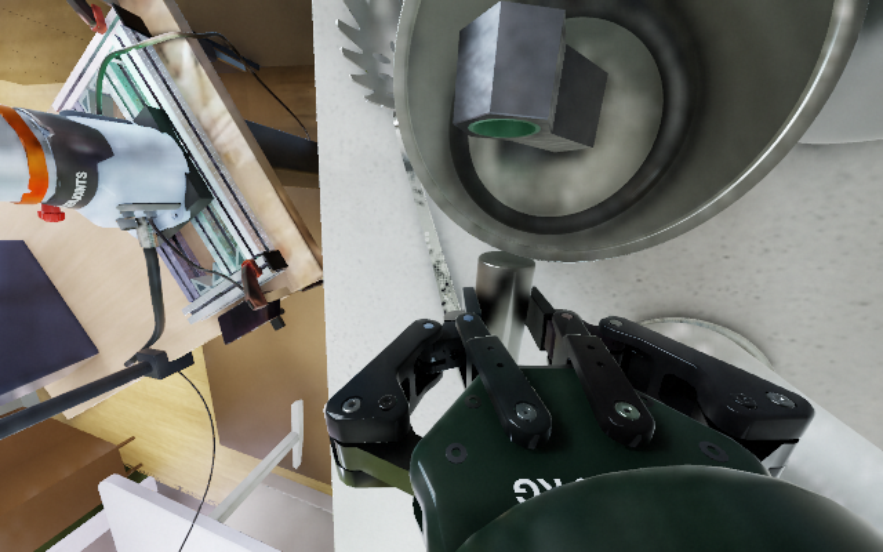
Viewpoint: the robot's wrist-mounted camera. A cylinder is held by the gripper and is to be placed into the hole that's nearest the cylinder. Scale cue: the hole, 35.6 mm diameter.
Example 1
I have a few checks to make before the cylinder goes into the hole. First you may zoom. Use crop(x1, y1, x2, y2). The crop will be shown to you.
crop(370, 0, 730, 360)
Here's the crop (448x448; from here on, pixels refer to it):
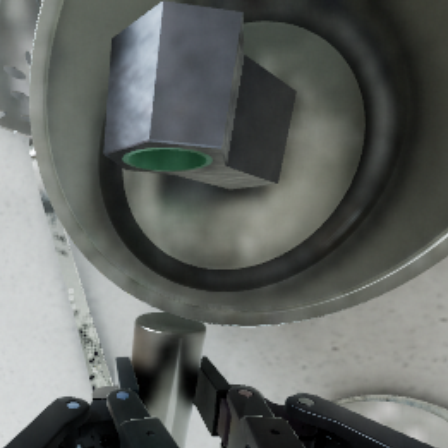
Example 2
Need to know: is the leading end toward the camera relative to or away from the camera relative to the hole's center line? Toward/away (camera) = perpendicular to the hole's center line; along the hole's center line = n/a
toward
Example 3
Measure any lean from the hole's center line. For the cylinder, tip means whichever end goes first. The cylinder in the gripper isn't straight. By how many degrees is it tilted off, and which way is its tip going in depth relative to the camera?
7°, tip toward the camera
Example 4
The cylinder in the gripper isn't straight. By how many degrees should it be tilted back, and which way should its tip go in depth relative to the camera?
7°, tip away from the camera
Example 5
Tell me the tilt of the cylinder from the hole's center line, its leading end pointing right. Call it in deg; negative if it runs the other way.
0
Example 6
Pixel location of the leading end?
(170, 321)
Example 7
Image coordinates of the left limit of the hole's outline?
(127, 160)
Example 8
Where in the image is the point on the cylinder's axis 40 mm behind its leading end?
(159, 399)
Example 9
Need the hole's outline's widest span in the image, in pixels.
79 px
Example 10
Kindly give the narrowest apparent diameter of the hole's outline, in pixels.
21 px
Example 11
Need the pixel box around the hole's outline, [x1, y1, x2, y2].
[127, 149, 206, 170]
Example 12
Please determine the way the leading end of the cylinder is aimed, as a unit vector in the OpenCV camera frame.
[0.04, -0.93, -0.37]
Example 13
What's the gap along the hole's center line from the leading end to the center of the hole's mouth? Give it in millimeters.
69.9 mm
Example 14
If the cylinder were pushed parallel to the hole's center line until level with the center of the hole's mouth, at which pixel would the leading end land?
(193, 144)
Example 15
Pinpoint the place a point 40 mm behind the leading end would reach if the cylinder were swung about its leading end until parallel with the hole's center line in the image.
(159, 403)
